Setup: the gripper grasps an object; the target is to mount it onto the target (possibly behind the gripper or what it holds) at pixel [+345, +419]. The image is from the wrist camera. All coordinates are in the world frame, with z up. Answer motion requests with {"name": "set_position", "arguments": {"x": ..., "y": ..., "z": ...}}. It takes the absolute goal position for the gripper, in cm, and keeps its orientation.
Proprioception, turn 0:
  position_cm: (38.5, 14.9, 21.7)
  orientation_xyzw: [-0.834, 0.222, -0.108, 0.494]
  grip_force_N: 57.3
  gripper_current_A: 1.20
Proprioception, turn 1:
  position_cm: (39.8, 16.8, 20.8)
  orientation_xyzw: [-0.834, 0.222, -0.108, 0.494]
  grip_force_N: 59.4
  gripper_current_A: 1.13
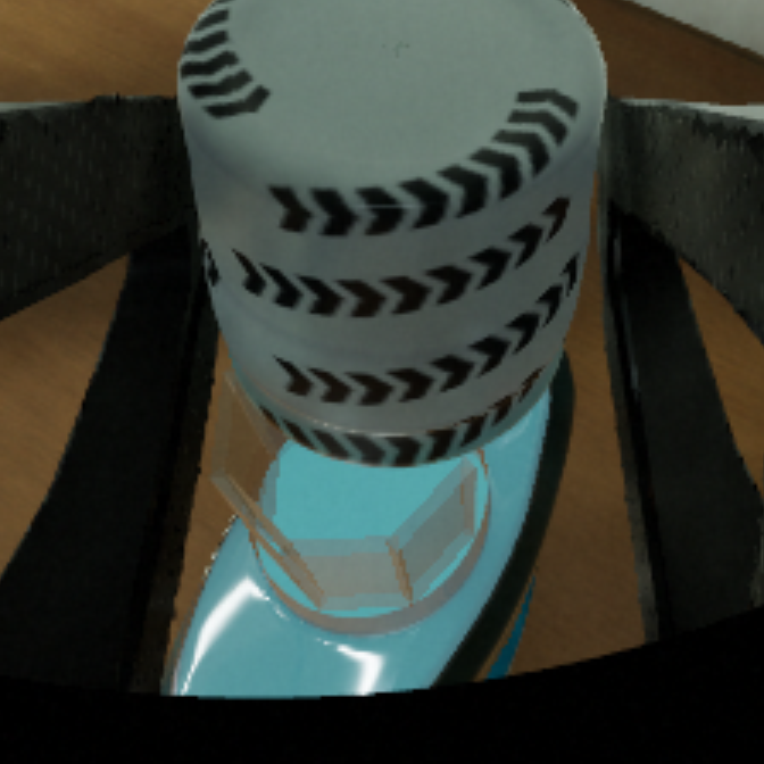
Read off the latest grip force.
59.4 N
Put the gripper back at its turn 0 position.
{"name": "set_position", "arguments": {"x": 38.5, "y": 14.9, "z": 21.7}}
